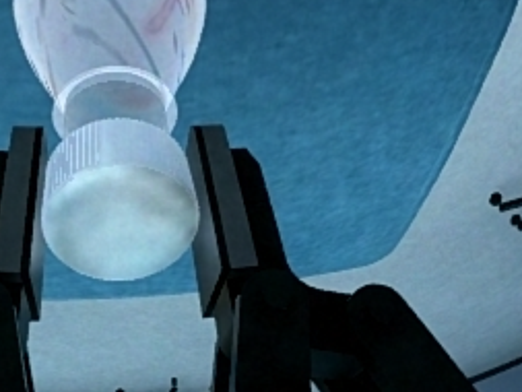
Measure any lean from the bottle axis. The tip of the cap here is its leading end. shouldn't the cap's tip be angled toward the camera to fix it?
yes
